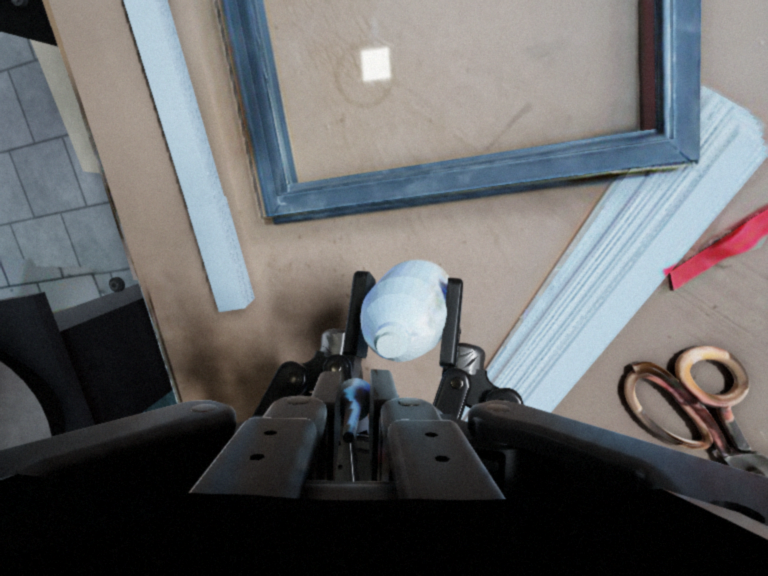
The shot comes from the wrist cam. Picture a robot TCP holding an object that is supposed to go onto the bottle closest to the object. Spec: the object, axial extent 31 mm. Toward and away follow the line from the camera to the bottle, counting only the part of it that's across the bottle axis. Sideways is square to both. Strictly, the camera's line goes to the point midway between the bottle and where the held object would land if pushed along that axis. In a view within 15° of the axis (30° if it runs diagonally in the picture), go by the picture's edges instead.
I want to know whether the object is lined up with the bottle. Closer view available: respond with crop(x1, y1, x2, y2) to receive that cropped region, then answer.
crop(230, 290, 470, 530)
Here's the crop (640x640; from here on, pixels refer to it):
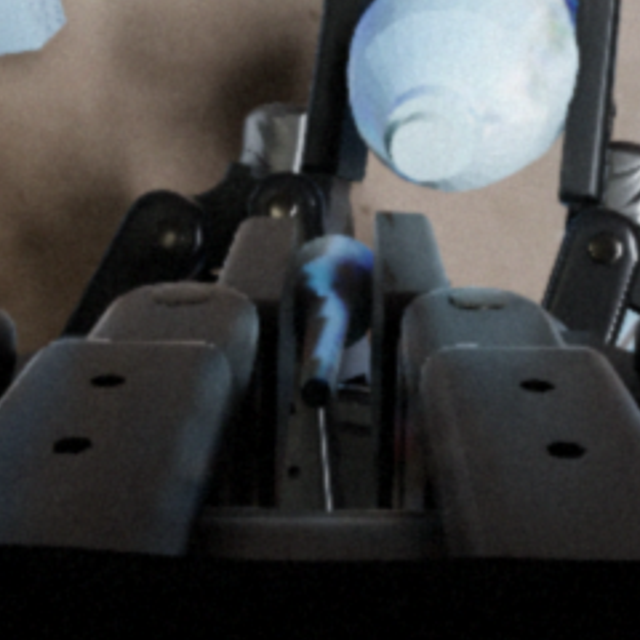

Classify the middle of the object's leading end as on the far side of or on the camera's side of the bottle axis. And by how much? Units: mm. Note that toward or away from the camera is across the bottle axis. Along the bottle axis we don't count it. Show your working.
Leading end at (333, 288), bottle at (422, 151)
Gap along the axis ≈ 24.9 mm
Pushed straight on, it lands at (380, 200)
Its miss has a component of 62.9 px away from the camera
Scale that way ≈ 6.49 px/mm
Offset = 62.9 / 6.49 = 9.7 mm
Answer: Far side, 9.7 mm

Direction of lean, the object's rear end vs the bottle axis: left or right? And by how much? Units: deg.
Right, 5 degrees

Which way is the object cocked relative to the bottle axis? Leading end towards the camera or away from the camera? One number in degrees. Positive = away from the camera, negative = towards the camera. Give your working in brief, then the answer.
Leading end at (333, 288)
30 mm back along its center line: (315, 381)
If it were straight, that would be at (250, 441)
The difference has a component of 74.1 px towards the camera
At about 8.57 px/mm, that's 74.1 / 8.57 = 8.6 mm
Its rear end leans asin(8.6 / 30) = 17° that way, so its leading end points away from the camera
Answer: +17

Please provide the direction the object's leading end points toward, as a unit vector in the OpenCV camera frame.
[-0.01, -0.05, 1.00]
